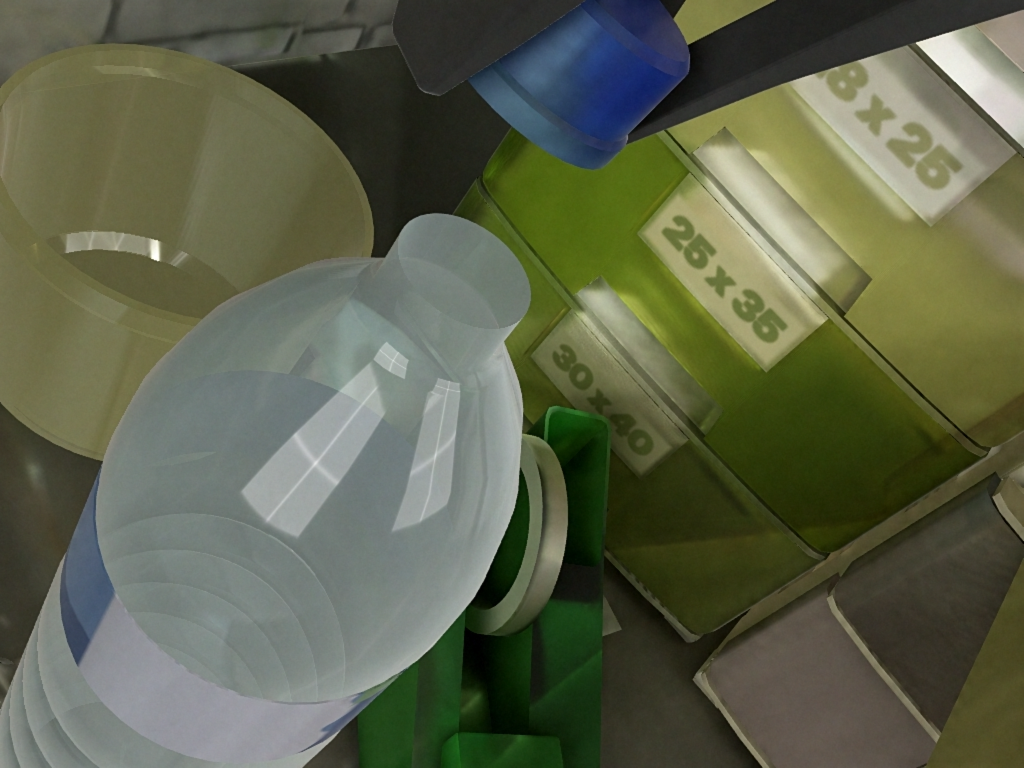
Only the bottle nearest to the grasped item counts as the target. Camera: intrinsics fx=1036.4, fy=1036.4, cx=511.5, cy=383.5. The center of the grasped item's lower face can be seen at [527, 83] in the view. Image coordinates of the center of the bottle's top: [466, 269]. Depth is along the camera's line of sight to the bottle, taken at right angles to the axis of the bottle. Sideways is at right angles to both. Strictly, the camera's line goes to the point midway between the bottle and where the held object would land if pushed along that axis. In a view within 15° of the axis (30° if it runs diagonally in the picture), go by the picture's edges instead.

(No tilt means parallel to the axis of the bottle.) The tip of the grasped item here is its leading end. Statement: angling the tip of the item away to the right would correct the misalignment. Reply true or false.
true
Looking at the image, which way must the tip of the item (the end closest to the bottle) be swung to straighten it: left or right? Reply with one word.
right
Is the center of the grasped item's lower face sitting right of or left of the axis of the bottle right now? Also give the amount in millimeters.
Left, 8.6 mm
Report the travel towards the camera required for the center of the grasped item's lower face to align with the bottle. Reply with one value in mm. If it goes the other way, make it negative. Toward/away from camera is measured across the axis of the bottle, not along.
5.2
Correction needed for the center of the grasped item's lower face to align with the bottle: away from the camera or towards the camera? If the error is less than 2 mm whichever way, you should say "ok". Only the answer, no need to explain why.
Towards
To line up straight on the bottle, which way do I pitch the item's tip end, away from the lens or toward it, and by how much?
Away from the lens, 10°
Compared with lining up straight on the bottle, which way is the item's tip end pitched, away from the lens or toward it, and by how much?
Toward the lens, 10°
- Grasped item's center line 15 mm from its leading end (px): [592, 10]
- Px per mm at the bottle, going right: 5.7
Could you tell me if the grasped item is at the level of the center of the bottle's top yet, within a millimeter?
No
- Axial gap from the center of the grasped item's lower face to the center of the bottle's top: 33.4 mm
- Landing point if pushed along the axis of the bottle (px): [435, 226]
